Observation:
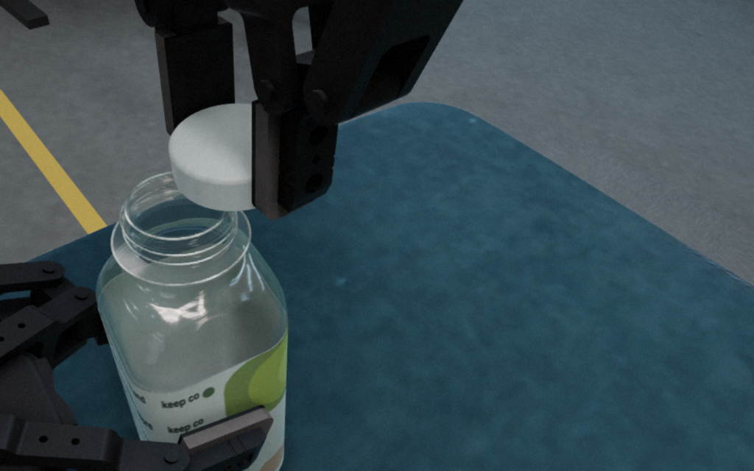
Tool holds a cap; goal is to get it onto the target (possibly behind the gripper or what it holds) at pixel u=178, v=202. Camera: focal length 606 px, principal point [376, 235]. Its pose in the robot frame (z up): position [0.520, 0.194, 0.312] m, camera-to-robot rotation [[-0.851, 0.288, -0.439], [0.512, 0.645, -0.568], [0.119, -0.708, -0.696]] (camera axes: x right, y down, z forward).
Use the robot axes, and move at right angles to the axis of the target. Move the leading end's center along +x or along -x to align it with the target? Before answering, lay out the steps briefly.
Move right ≈ -19.1 mm, along [-0.96, 0.28, 0.00]
Move farther from the camera ≈ -4.4 mm, along [-0.28, -0.96, 0.00]
x: -19.1 × -0.96 + -4.4 × -0.28 = 19.6 mm
Answer: +x

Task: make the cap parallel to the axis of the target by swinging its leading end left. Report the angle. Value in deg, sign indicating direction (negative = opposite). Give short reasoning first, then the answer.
Leading end at [237, 168]
10 mm back along its center line: [234, 143]
If it were straight, that would be at [236, 142]
The difference has a component of 2.1 px left
At about 3.37 px/mm, that's 2.1 / 3.37 = 0.6 mm
Its rear end leans asin(0.6 / 10) = 3° that way, so its leading end points right
Answer: 3

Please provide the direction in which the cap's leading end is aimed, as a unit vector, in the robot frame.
[-0.07, -0.01, -1.00]

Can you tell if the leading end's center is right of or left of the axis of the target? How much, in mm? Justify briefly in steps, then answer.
Leading end at [237, 168], target at [178, 202]
Gap along the axis ≈ 8.7 mm
Pushed straight on, it lands at [239, 189]
Its miss has a component of 61.9 px right
Scale that way ≈ 3.25 px/mm
Offset = 61.9 / 3.25 = 19.0 mm
Answer: Right, 19.0 mm

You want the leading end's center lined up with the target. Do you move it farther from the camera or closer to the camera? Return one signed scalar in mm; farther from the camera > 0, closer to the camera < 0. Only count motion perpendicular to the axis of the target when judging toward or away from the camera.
-4.4

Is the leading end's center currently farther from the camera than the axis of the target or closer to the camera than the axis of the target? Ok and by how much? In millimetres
Farther, 4.4 mm
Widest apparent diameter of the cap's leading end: 126 px
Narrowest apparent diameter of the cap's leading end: 80 px
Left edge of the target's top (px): [122, 207]
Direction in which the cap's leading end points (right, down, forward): [-0.07, 0.68, 0.73]
